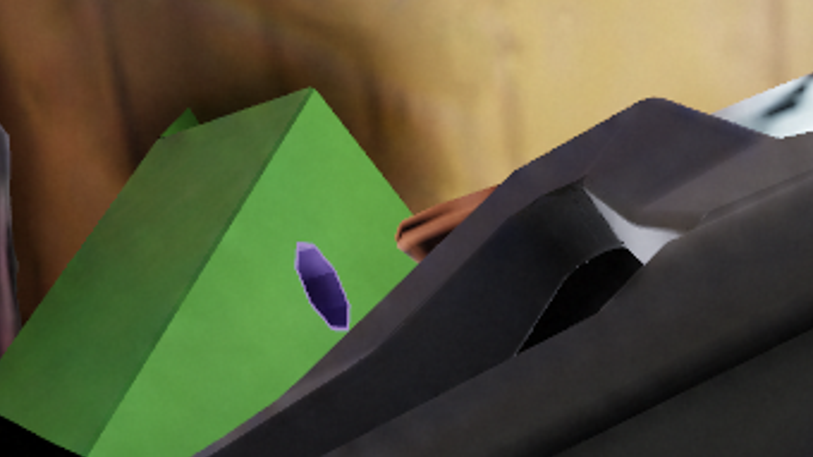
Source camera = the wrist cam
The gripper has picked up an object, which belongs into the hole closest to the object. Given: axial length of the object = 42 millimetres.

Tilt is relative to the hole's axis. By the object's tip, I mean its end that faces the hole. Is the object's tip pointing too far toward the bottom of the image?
Yes

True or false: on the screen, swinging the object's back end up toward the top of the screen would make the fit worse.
True

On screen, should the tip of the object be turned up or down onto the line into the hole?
up

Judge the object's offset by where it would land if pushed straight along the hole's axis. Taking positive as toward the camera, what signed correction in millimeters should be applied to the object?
-7.9 mm

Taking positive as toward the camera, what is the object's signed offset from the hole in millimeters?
+7.9 mm

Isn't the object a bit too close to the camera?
Yes
